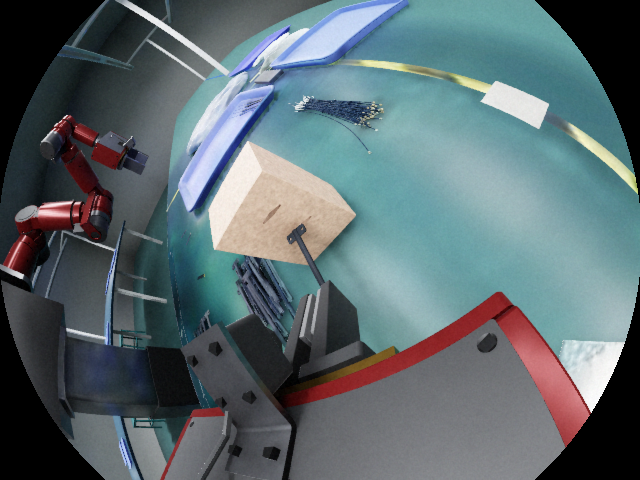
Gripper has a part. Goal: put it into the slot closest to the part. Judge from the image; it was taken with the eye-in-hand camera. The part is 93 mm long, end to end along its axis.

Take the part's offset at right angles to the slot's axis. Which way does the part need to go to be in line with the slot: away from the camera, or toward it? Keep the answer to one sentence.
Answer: It needs to go away from the camera.
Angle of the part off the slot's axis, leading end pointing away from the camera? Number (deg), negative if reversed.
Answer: -10
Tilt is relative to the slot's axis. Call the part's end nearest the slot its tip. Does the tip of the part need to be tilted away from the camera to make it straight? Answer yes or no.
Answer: yes
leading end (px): (294, 230)
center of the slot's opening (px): (302, 224)
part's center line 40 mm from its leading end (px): (317, 275)
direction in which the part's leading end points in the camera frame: [-0.45, -0.79, 0.42]
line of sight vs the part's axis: 60 degrees
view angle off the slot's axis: 50 degrees
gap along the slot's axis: 3.2 mm
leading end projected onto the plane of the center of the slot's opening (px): (292, 227)
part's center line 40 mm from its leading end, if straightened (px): (315, 271)
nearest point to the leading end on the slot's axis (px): (304, 227)
